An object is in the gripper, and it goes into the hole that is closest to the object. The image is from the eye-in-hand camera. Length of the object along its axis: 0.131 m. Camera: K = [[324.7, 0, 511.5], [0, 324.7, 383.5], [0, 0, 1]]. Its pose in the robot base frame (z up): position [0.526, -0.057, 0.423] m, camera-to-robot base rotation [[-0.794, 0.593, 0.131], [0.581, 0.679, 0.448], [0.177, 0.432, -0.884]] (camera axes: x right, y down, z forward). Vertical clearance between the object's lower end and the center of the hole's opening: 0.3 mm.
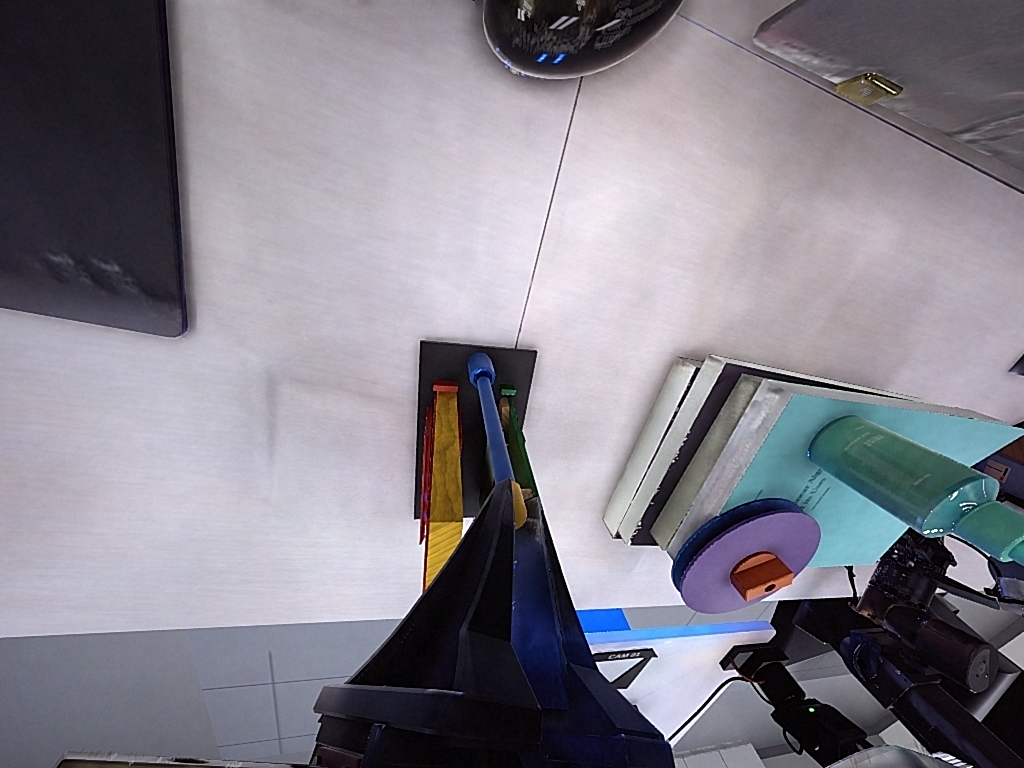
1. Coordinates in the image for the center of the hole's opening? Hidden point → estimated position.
(482,378)

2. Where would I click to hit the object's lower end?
(483,380)

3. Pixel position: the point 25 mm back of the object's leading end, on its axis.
(486,396)

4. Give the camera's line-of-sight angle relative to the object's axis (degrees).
27

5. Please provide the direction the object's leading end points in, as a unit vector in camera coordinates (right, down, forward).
[-0.17, -0.45, 0.88]

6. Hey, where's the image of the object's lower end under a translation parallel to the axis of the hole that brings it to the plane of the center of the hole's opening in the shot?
(483,380)

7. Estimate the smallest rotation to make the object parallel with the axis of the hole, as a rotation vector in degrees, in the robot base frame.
[1, -1, 0]

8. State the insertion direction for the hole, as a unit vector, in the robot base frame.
[0.00, 0.00, -1.00]

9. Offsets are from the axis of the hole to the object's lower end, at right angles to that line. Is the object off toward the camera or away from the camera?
away from the camera

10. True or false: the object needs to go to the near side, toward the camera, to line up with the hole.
True

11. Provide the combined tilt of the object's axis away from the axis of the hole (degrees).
1
